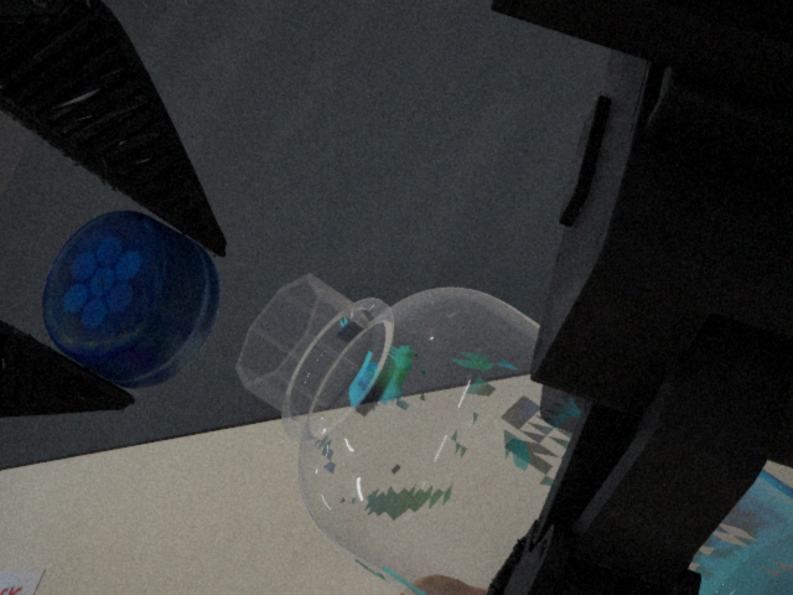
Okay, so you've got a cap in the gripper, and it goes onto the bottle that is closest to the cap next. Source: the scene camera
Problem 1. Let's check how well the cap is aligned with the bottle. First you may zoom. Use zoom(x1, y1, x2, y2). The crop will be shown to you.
zoom(100, 210, 450, 560)
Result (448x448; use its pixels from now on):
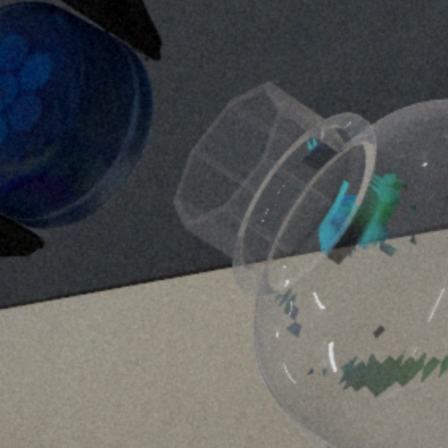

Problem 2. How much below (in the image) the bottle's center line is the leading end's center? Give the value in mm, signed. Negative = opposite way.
10

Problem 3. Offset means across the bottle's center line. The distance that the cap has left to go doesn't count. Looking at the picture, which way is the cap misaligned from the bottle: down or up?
Down

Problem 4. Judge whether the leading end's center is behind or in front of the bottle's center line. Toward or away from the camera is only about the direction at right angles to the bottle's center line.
Behind

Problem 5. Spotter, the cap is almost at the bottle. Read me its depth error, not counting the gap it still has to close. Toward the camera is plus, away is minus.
-8 mm

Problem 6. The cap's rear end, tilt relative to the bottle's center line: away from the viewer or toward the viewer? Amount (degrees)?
25° toward

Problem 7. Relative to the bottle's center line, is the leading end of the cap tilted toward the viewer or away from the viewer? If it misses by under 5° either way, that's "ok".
Away

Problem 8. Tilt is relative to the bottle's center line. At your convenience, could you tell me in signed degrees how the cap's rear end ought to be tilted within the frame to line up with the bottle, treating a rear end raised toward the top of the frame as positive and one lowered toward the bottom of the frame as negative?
+2°

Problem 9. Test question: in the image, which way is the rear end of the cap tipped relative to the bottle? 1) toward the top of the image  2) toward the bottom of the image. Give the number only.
2
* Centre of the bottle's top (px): [227, 154]
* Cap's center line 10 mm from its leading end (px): [29, 108]
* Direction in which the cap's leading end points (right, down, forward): [0.52, 0.35, 0.78]
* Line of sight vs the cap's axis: 44°
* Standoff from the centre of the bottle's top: 20 mm
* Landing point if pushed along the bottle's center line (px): [172, 198]
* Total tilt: 25°
